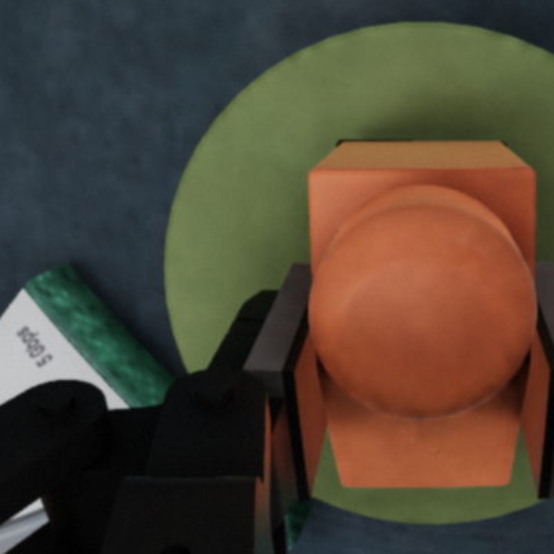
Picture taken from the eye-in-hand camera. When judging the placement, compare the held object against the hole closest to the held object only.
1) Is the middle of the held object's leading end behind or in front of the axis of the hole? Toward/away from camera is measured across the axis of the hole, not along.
In front
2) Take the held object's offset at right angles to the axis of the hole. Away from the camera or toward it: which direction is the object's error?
Toward the camera.
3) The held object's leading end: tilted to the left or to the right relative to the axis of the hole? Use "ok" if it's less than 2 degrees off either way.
Left
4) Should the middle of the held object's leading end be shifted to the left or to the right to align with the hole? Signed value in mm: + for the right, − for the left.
-1
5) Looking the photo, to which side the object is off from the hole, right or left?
Right
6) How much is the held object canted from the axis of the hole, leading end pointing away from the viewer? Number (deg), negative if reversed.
0
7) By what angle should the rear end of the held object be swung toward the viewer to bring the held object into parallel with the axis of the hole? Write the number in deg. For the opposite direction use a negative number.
0
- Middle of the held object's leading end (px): (424, 302)
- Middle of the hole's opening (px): (420, 302)
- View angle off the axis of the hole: 19 degrees
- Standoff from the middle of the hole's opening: 4 mm
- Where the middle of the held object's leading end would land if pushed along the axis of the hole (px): (425, 295)
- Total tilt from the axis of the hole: 3 degrees
